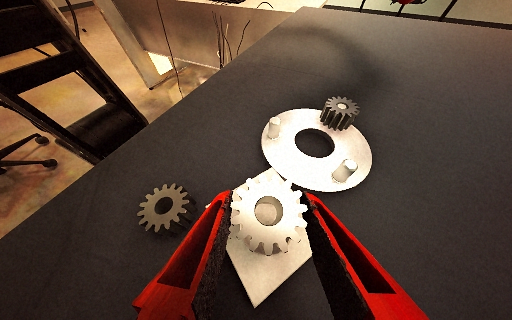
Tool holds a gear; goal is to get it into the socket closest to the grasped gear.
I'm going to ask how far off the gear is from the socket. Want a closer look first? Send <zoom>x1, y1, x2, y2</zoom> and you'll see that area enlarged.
<zoom>200, 160, 330, 290</zoom>
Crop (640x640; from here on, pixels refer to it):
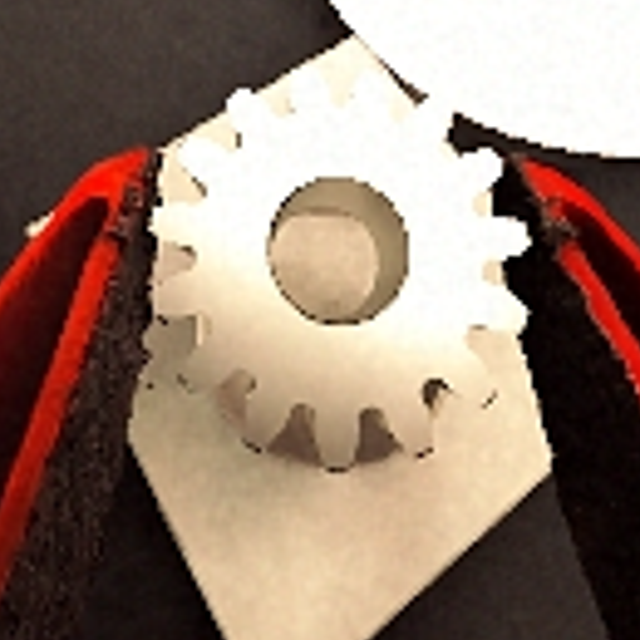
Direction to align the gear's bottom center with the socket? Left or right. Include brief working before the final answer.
Bottom at [323, 261], socket at [328, 313]
Gap along the axis ≈ 27.9 mm
Pushed straight in, it lands at [314, 308]
Its miss has a component of 14.3 px left
Scale that way ≈ 5.87 px/mm
Offset = 14.3 / 5.87 = 2.4 mm
So: right
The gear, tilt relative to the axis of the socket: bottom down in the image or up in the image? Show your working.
Bottom at [323, 261]
20 mm back along its center line: [335, 251]
If it were straight, that would be at [332, 212]
The difference has a component of 37.6 px down in the image
At about 8.52 px/mm, that's 37.6 / 8.52 = 4.4 mm
Its tail end leans asin(4.4 / 20) = 13° that way, so its bottom points up in the image
So: up
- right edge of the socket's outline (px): [461, 313]
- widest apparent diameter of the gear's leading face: 320 px
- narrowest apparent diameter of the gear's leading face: 299 px
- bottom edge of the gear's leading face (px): [326, 434]
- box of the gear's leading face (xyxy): [173, 113, 473, 431]
